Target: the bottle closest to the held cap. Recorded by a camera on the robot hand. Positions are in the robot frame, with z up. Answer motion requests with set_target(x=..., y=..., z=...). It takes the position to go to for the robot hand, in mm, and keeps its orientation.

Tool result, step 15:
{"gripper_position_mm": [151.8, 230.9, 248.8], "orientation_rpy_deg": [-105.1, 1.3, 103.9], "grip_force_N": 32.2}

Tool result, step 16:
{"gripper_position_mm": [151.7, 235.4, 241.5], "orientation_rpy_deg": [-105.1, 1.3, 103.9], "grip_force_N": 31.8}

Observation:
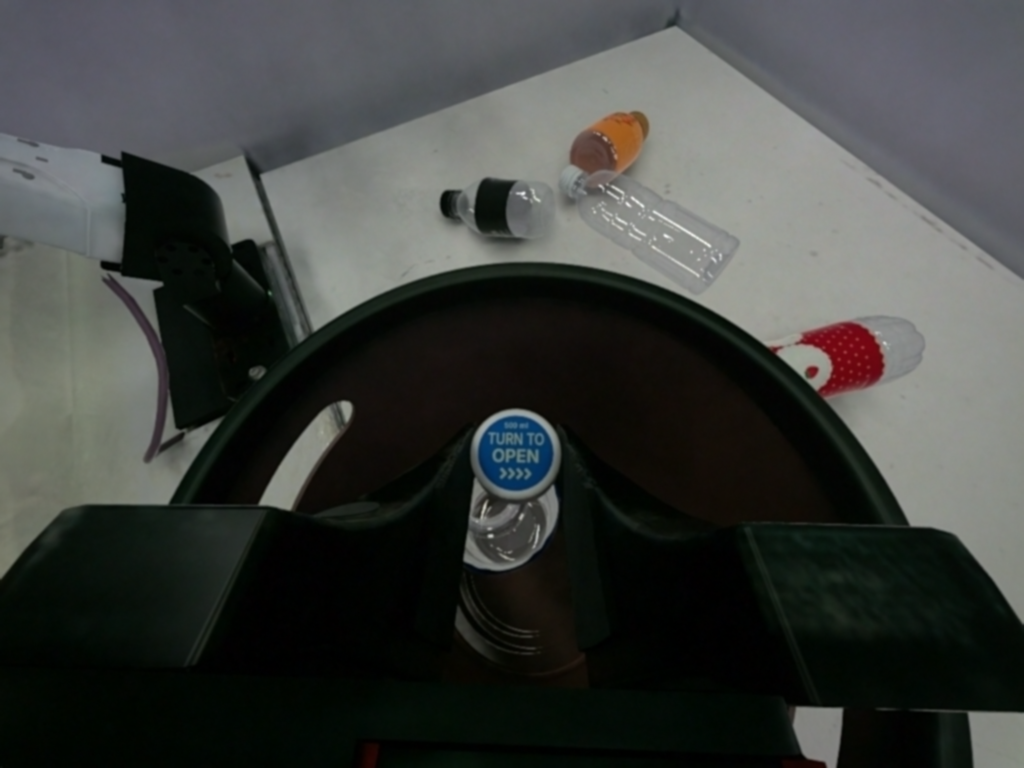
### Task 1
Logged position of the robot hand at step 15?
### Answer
[151.8, 230.9, 248.8]

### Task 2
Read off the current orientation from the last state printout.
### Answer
[-105.1, 1.3, 103.9]

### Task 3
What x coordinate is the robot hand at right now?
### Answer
151.7 mm
